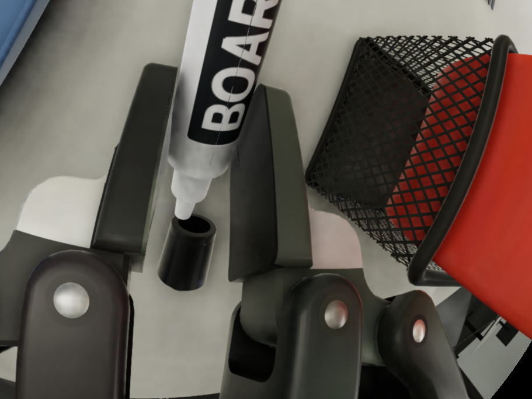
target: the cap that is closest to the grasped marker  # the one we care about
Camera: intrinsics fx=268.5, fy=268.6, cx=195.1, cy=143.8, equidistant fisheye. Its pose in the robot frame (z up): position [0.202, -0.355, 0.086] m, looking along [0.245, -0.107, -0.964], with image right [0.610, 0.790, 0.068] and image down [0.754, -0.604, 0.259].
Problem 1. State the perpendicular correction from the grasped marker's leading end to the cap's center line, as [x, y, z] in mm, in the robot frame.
[3.6, 3.0, -1.0]

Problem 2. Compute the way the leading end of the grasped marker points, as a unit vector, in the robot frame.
[0.62, -0.69, -0.36]

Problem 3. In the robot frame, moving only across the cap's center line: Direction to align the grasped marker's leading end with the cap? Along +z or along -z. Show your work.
Move right ≈ 4.5 mm, along [0.75, 0.64, 0.16]
Move farther from the camera ≈ 1.8 mm, along [0.13, 0.10, -0.99]
z: 4.5 × 0.16 + 1.8 × -0.99 = -1.1 mm
Final answer: -z

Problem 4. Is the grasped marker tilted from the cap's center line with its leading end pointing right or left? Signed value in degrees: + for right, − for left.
-2

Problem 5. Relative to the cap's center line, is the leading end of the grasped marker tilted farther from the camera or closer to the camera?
Farther

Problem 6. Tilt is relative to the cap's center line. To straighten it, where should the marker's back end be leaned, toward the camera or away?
It should be leaned away from the camera.

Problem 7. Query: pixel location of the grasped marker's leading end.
[182, 215]

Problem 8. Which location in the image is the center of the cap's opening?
[194, 224]

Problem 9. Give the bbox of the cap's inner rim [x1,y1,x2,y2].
[178, 215, 210, 233]

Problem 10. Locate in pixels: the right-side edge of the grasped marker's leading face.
[190, 217]

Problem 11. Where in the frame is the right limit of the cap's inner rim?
[210, 227]

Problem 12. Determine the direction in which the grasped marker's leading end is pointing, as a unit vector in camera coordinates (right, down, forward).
[-0.19, 0.79, 0.58]

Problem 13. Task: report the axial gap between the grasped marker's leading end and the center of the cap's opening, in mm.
3.2 mm

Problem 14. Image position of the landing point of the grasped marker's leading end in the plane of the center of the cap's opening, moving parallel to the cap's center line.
[180, 223]

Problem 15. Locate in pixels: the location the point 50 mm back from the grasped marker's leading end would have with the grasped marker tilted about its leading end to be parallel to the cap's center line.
[217, 55]

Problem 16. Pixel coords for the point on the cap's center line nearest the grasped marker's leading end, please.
[196, 215]
